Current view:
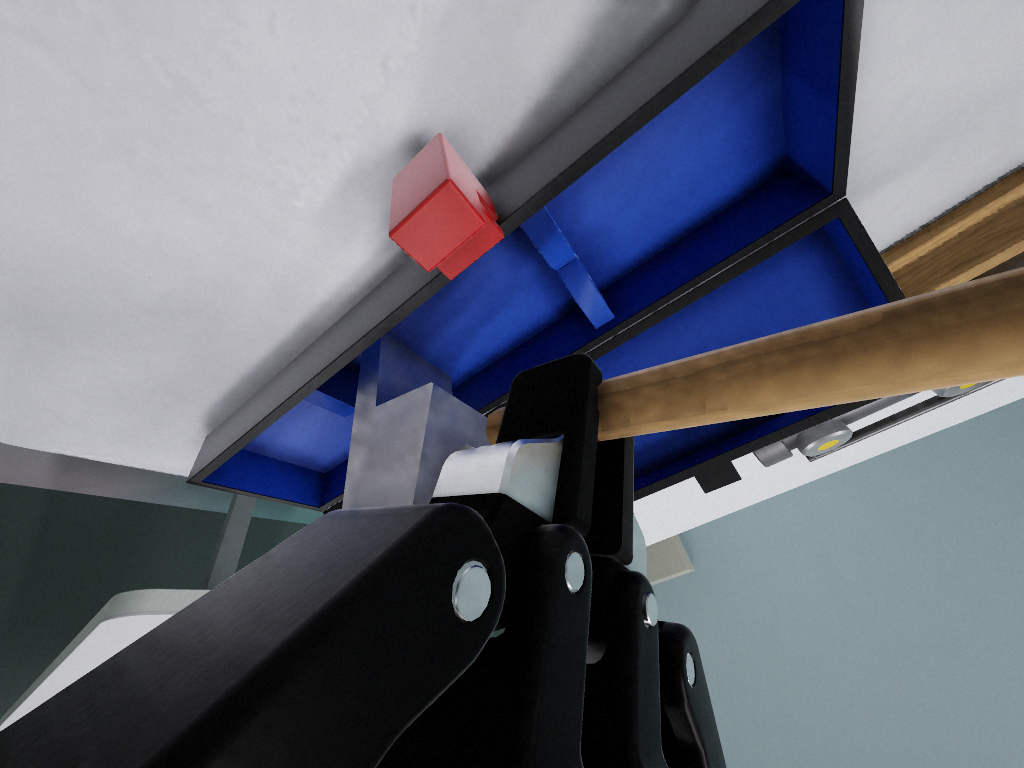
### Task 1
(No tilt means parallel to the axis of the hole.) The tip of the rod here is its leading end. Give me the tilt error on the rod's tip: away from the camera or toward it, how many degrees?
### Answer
Away from the camera, 8°

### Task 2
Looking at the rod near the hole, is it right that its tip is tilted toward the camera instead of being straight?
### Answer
No

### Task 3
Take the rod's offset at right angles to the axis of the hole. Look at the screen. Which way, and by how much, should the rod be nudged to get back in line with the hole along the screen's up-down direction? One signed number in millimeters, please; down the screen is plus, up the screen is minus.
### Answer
+7.5 mm

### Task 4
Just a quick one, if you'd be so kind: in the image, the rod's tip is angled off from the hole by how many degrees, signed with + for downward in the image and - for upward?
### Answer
-4°
